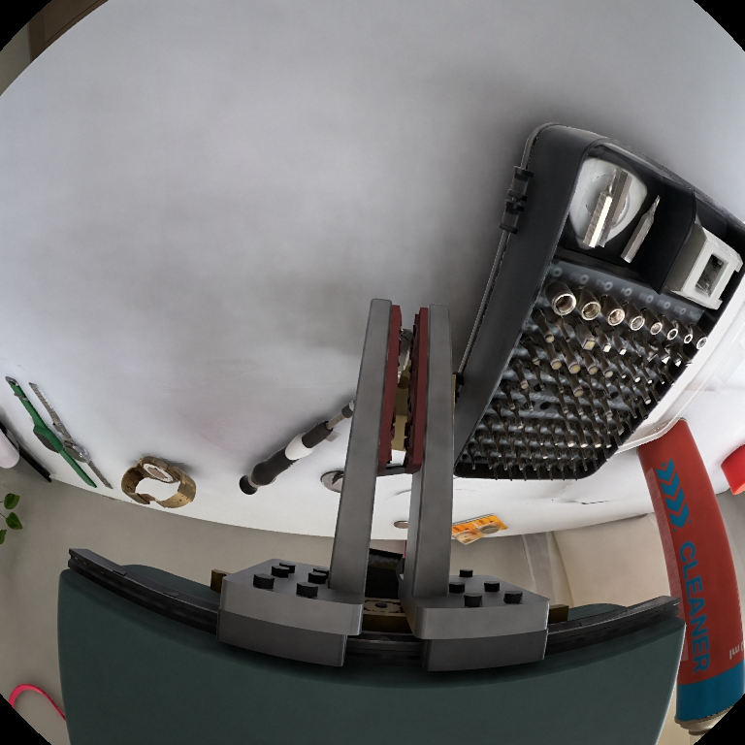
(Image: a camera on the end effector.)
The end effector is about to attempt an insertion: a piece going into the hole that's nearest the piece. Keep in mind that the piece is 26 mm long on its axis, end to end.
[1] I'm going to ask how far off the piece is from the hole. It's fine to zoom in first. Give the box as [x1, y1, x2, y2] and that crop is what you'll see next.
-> [360, 300, 460, 400]
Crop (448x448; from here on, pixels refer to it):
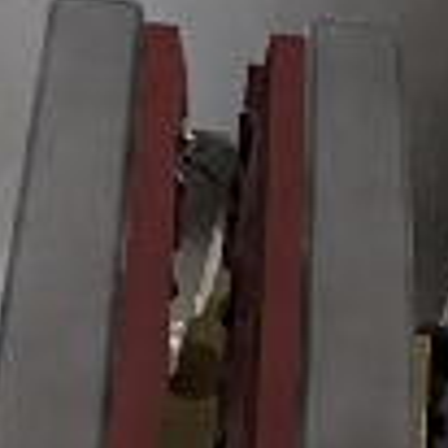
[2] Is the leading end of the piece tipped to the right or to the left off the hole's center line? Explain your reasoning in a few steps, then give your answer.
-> Leading end at (163, 356)
20 mm back along its center line: (195, 208)
If it were straight, that would be at (213, 209)
The difference has a component of 16.7 px to the left
At about 15.38 px/mm, that's 16.7 / 15.38 = 1.1 mm
Its rear end leans asin(1.1 / 20) = 3° that way, so its leading end points to the right
Answer: Right
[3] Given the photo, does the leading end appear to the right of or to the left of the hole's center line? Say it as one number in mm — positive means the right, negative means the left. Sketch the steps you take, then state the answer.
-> Leading end at (163, 356), hole at (191, 369)
Gap along the axis ≈ 1.3 mm
Pushed straight in, it lands at (160, 364)
Its miss has a component of 30.6 px to the left
Scale that way ≈ 12.98 px/mm
Offset = 30.6 / 12.98 = 2.4 mm
Answer: -2.4
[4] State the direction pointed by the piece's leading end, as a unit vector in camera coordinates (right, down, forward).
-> [-0.05, 0.50, 0.87]
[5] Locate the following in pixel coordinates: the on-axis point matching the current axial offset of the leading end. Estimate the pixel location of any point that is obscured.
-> (194, 361)
